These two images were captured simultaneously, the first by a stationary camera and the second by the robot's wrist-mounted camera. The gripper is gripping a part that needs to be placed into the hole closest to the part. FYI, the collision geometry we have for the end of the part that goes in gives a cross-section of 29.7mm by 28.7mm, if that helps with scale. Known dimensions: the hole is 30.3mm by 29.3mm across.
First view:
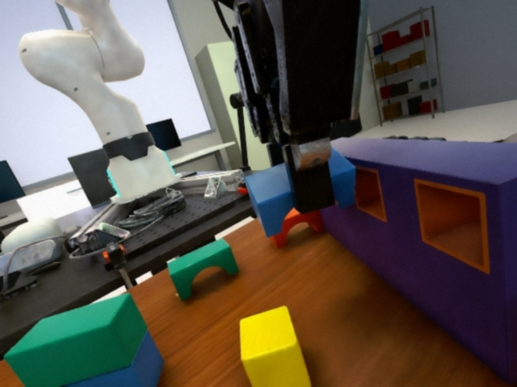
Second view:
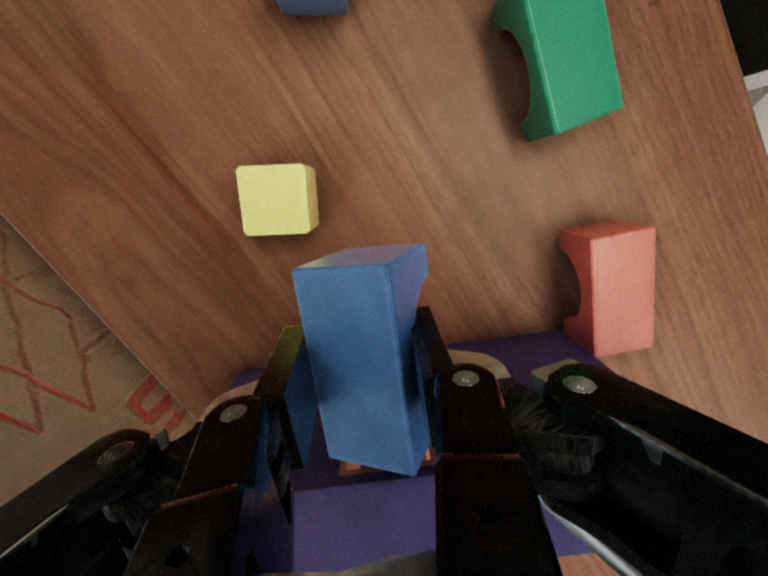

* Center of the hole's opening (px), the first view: [366, 191]
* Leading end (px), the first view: [342, 174]
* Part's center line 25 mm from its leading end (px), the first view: [307, 187]
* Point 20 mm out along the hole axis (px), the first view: [338, 201]
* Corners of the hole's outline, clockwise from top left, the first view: [350, 166], [376, 173], [384, 219], [358, 206]
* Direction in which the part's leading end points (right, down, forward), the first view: [0.93, -0.35, 0.10]
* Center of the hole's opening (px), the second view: [386, 435]
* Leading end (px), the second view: [389, 435]
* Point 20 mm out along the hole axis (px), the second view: [379, 389]
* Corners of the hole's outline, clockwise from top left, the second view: [351, 415], [420, 406], [430, 460], [345, 470]
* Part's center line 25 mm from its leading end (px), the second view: [378, 366]
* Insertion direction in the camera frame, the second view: [0.13, 0.95, 0.28]
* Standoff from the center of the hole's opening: 1.25 cm
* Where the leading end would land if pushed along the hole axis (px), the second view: [394, 466]
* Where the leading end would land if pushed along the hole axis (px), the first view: [360, 168]

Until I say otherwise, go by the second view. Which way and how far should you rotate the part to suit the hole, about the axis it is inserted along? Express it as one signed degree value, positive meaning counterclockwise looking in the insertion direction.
+25°

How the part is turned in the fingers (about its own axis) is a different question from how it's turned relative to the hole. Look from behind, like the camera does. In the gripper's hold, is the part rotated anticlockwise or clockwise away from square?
It's rotated clockwise by 26 degrees.

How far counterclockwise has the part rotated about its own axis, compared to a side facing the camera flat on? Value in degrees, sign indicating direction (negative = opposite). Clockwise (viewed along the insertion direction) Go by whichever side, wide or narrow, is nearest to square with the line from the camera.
-29

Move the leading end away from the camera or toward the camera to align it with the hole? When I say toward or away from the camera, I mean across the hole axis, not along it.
Away

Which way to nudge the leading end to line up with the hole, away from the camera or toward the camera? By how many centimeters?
1.60 cm away

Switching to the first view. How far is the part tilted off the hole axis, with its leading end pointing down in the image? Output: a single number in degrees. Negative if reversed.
-1

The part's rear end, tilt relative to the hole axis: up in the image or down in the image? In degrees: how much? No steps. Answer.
1° down
